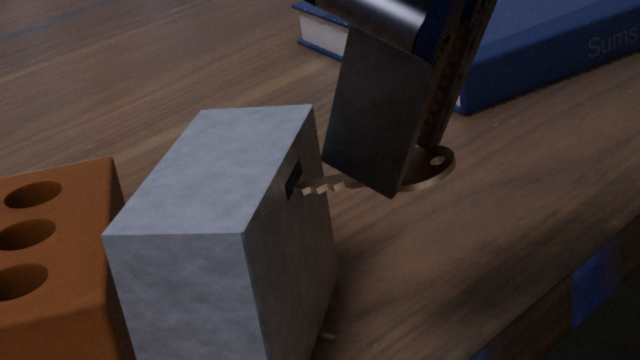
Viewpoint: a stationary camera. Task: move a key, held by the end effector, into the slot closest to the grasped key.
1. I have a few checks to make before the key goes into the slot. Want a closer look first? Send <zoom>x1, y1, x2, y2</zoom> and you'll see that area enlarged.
<zoom>190, 40, 500, 350</zoom>
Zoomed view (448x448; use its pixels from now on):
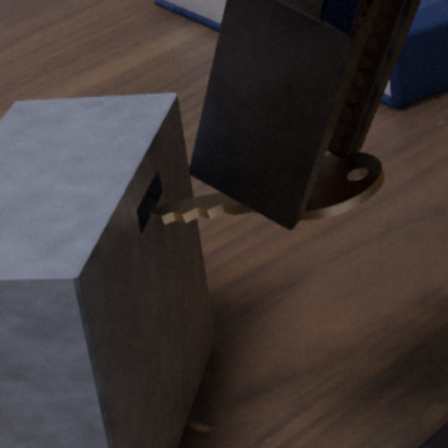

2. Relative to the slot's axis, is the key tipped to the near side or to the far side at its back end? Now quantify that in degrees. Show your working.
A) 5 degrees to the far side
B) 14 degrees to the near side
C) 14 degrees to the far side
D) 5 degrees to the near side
If it were straight, the key would be seen about 74° from end-on
It's seen about 69° from end-on
Its back end leans 74 - 69 = 5° to the near side, so its leading end points to the far side
Answer: D

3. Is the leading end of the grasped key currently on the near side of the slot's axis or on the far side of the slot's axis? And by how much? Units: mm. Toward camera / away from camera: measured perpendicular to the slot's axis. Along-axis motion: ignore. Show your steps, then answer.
Leading end at (151, 216), slot at (150, 200)
Gap along the axis ≈ 1.5 mm
Pushed straight in, it lands at (143, 216)
Its miss has a component of 6.7 px to the near side
Scale that way ≈ 1.45 px/mm
Offset = 6.7 / 1.45 = 4.6 mm
Answer: 4.6 mm to the near side

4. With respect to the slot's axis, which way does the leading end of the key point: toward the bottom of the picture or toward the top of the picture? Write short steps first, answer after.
Leading end at (151, 216)
30 mm back along its center line: (300, 189)
If it were straight, that would be at (306, 211)
The difference has a component of 22.3 px toward the top of the picture
At about 5.4 px/mm, that's 22.3 / 5.4 = 4.1 mm
Its back end leans asin(4.1 / 30) = 8° that way, so its leading end points toward the bottom of the picture
Answer: down
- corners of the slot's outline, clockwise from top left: (158, 167), (162, 191), (141, 235), (136, 210)
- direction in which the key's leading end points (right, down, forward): [-0.93, 0.17, 0.34]
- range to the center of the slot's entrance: 26.2 cm
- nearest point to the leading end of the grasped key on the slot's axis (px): (157, 200)
